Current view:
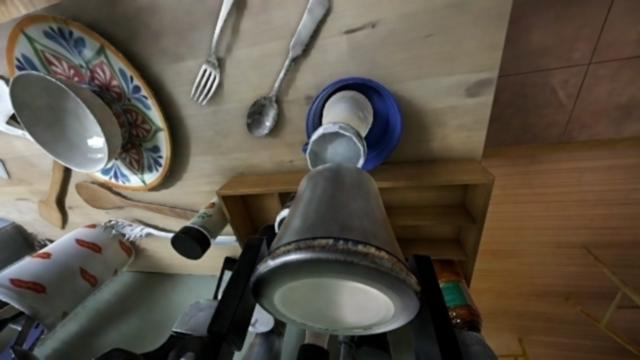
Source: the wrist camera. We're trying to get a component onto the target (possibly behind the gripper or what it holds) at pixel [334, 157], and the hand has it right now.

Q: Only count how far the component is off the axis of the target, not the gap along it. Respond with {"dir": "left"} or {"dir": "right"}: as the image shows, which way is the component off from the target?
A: {"dir": "right"}
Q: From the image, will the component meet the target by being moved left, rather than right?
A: Yes
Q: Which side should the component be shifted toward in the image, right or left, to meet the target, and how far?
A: Left, 8.5 mm
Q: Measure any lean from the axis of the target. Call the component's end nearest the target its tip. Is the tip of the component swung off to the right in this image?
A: No.
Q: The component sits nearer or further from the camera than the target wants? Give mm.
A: Further, 6.3 mm.
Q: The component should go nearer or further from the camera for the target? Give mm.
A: Nearer, 6.3 mm.
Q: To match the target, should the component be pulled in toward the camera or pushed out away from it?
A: Pulled in
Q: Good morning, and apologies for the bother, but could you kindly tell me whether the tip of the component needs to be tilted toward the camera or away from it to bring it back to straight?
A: Away
